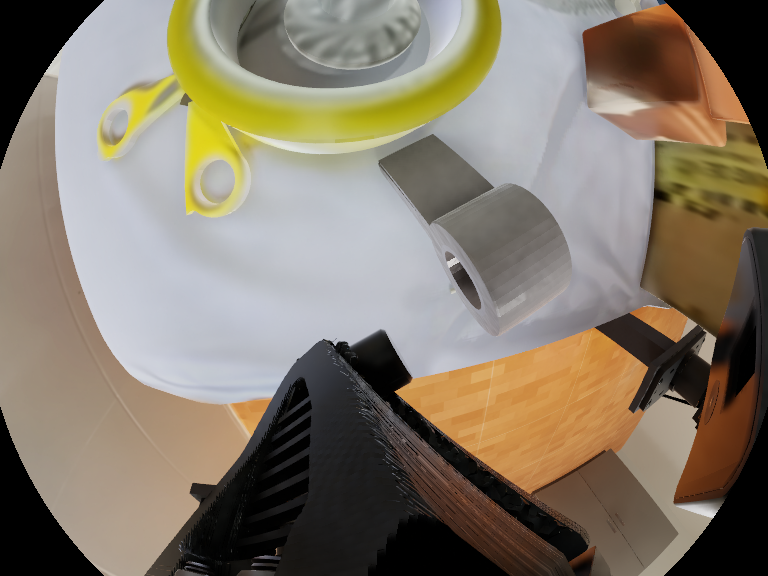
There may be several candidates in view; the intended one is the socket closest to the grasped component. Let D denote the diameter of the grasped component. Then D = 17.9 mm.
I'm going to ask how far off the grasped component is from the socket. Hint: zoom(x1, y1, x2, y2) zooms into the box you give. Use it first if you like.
zoom(290, 150, 570, 430)
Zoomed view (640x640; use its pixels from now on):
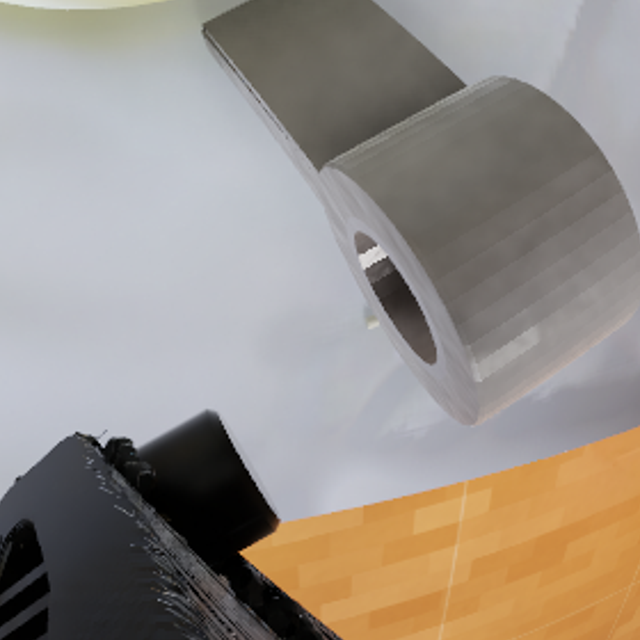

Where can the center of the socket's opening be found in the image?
(394, 298)

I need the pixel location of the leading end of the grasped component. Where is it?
(249, 465)

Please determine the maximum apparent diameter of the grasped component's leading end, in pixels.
142

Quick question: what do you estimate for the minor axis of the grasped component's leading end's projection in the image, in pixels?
8

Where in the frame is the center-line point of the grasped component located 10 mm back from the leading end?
(180, 503)

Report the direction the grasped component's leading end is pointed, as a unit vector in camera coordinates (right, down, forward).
[0.86, -0.50, 0.02]

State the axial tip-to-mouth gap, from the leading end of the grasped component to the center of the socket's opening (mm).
26.8

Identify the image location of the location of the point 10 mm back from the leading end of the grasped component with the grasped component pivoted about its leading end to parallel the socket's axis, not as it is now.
(181, 501)

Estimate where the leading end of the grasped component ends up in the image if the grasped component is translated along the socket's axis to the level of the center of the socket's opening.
(431, 358)

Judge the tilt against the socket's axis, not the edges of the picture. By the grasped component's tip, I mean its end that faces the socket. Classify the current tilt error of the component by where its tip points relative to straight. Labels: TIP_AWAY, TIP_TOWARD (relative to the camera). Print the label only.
TIP_AWAY

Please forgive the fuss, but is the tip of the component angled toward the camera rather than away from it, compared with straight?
No

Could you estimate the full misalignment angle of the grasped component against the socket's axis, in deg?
4
